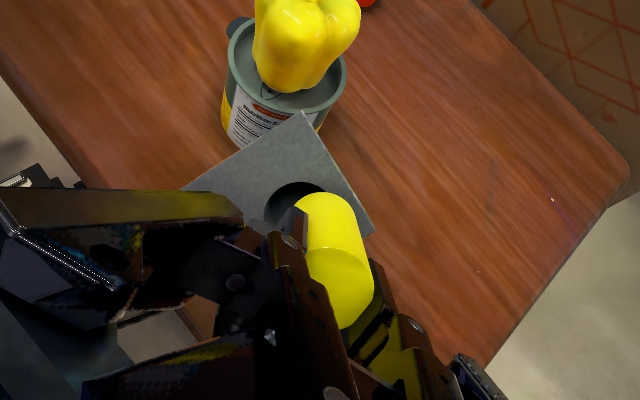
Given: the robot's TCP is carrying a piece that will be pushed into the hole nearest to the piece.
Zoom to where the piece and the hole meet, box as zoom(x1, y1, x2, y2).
zoom(240, 130, 440, 330)
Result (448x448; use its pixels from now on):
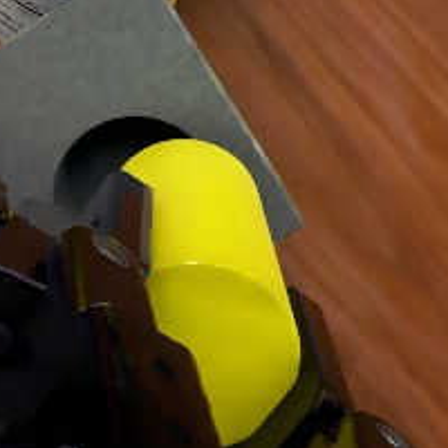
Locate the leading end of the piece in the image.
(183, 212)
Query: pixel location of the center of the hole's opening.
(135, 197)
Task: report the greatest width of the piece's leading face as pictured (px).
154 px
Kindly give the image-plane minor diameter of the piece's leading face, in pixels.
143 px
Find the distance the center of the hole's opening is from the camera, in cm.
19.6 cm
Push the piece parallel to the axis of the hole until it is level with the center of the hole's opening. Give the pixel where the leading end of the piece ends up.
(182, 208)
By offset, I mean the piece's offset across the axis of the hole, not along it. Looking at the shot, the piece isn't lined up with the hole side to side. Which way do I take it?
Left
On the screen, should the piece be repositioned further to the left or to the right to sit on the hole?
It should be repositioned further to the left.
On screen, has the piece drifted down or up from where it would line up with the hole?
Down
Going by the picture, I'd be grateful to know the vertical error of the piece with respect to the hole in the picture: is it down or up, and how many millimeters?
Down, 2 mm
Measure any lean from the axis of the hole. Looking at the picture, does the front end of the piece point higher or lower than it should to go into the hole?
higher
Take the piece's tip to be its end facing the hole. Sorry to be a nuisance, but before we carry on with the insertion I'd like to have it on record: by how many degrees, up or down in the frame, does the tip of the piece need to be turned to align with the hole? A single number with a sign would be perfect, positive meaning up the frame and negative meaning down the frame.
-5°
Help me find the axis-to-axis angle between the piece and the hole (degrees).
5 degrees
